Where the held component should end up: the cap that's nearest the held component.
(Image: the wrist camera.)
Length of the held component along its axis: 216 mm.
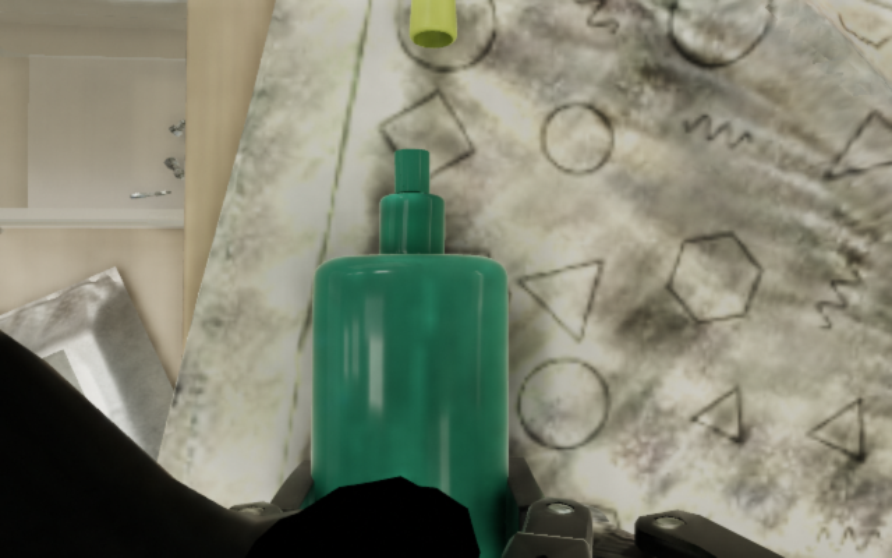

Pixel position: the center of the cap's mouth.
[433, 39]
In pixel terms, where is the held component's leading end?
[412, 152]
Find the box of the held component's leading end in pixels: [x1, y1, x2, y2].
[394, 148, 429, 157]
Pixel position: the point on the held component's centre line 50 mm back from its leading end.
[412, 359]
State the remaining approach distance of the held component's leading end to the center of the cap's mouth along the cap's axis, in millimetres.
29 mm
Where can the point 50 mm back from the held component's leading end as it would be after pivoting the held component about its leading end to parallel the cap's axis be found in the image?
[410, 359]
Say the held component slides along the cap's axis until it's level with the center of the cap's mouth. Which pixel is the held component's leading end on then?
[412, 35]
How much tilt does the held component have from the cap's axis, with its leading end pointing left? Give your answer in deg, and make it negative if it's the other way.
0
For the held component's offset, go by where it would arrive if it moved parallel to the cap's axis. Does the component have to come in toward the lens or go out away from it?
out
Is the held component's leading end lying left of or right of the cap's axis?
left
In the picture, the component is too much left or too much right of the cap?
Too much left
